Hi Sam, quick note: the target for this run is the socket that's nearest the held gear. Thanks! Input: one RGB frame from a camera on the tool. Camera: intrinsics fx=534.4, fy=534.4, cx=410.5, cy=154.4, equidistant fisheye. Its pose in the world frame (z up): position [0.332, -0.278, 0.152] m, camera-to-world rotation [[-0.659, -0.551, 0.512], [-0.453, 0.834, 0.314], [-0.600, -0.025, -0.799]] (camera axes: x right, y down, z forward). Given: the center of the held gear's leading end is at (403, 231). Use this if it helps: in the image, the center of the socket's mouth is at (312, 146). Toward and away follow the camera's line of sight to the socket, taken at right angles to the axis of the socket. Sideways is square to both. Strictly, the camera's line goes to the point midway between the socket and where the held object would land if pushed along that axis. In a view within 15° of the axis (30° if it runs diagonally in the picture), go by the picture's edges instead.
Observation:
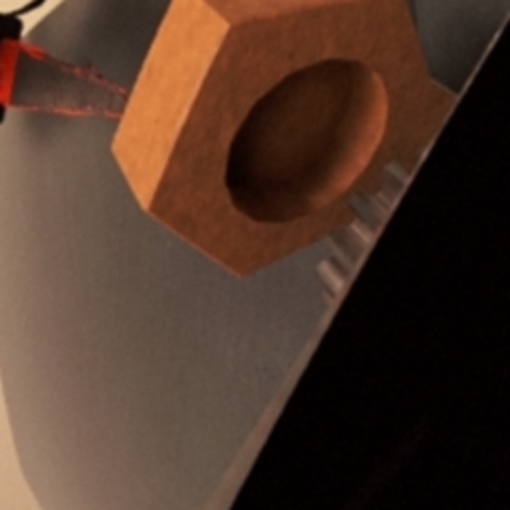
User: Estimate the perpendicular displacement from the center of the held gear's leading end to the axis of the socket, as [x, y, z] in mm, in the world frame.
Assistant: [0.0, -2.6, 5.6]
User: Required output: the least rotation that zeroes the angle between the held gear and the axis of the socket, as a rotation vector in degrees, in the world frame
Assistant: [0, -4, -2]
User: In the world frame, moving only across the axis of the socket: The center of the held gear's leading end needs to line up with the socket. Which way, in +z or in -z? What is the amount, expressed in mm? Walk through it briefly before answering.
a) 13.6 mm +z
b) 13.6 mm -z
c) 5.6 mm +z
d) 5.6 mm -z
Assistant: Move down in the image ≈ 0.5 mm, along [0.00, 0.87, 0.49]
Move away from the camera ≈ -6.1 mm, along [0.00, 0.49, -0.87]
z: 0.5 × 0.49 + -6.1 × -0.87 = 5.6 mm
Final answer: c
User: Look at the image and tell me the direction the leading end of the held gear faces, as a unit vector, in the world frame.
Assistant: [1.00, 0.03, -0.08]
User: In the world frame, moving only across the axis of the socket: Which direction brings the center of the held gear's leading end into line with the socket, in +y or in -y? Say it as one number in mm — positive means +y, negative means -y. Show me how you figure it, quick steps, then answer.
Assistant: Move down in the image ≈ 0.5 mm, along [0.00, 0.87, 0.49]
Move away from the camera ≈ -6.1 mm, along [0.00, 0.49, -0.87]
y: 0.5 × 0.87 + -6.1 × 0.49 = -2.6 mm
Final answer: -2.6
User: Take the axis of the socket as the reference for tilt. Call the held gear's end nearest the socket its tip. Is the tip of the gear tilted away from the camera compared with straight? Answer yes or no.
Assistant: yes
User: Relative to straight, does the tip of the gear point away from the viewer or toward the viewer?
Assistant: away
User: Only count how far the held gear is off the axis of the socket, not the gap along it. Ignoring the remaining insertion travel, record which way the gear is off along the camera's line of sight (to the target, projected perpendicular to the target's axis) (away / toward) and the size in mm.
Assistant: Away, 6.1 mm
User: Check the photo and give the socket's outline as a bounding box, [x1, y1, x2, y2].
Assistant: [224, 59, 388, 222]
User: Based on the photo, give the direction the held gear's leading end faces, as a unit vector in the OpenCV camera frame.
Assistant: [-0.62, -0.52, 0.58]
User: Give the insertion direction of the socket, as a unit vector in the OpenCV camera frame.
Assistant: [-0.66, -0.55, 0.51]
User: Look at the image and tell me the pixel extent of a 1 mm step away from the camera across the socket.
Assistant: 2.9
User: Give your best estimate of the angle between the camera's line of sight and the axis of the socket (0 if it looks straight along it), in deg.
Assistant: 51
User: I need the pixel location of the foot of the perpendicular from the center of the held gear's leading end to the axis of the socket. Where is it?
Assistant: (391, 223)
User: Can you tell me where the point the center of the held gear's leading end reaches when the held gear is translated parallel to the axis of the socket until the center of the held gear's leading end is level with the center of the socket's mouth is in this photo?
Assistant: (325, 156)
